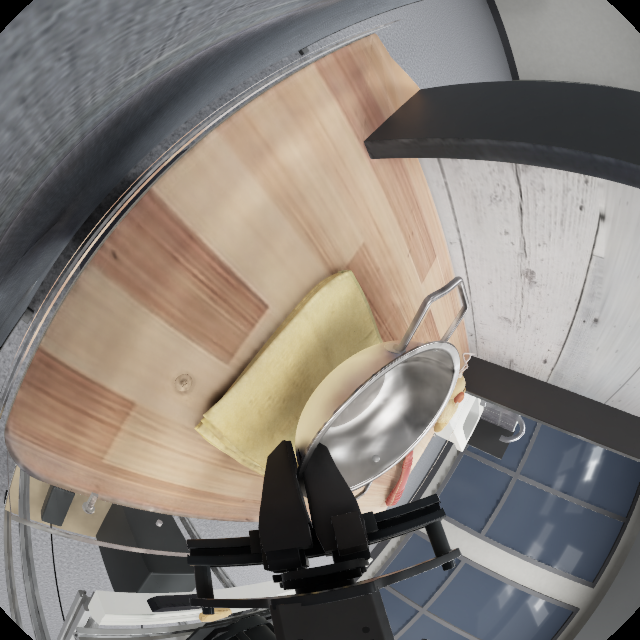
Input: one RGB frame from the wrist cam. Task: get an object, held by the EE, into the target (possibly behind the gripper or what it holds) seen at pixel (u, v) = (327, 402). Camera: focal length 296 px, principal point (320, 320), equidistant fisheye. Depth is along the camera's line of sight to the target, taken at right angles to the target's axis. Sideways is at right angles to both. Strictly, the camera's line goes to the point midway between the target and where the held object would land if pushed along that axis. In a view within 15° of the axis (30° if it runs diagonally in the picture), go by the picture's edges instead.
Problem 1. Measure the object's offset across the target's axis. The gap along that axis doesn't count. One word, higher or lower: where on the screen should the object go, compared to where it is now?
lower
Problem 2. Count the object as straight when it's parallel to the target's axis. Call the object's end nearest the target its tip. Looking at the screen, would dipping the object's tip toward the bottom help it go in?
Yes
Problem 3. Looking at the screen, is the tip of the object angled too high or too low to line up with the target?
Too high
